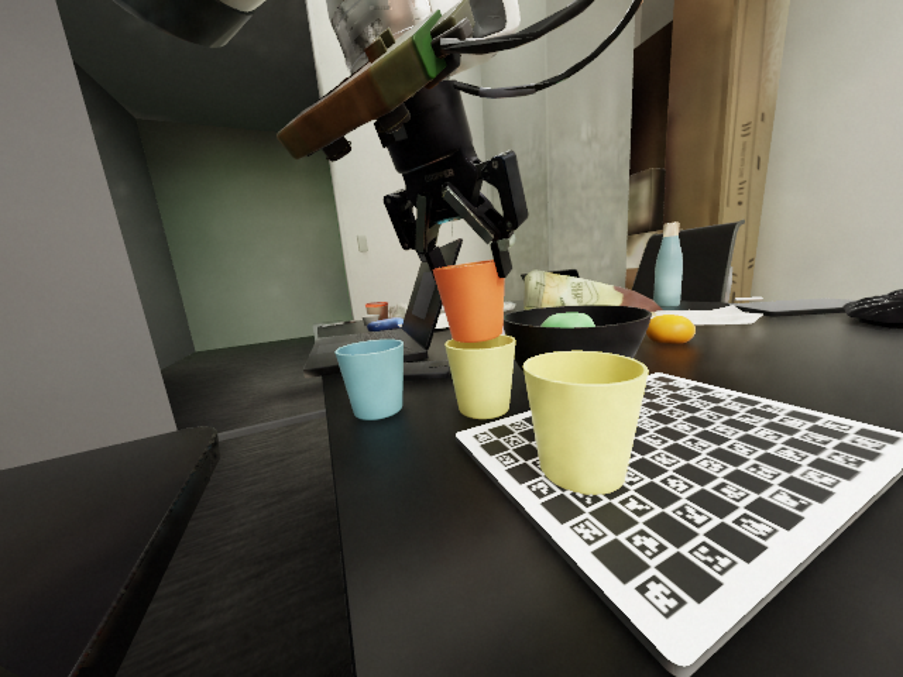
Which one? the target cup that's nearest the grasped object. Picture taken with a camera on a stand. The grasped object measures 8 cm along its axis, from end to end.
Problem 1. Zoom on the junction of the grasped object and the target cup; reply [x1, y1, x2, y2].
[430, 220, 580, 370]
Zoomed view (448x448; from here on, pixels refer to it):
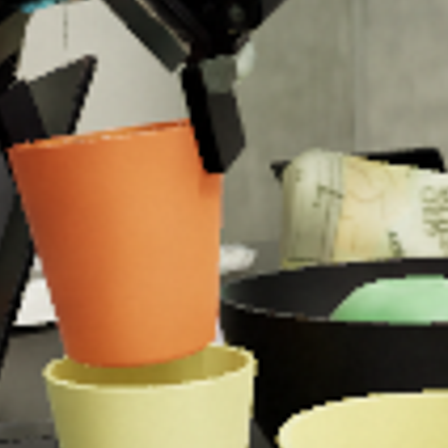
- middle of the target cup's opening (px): (148, 363)
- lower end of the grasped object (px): (141, 346)

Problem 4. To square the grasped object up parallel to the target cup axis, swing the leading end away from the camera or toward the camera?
toward
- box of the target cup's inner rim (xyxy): [50, 343, 248, 387]
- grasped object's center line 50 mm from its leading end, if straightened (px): (132, 214)
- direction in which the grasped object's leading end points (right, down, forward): [0.14, 0.95, 0.26]

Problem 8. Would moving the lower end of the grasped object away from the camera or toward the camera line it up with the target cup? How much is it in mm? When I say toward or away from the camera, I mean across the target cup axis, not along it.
Can't tell exactly from this view: somewhere between 36 mm toward and 6 mm toward. I'd look again from closer, or from another side.
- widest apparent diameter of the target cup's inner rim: 198 px
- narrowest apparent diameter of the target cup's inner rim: 43 px
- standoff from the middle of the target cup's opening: 4 mm
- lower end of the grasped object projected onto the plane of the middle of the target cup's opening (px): (141, 357)
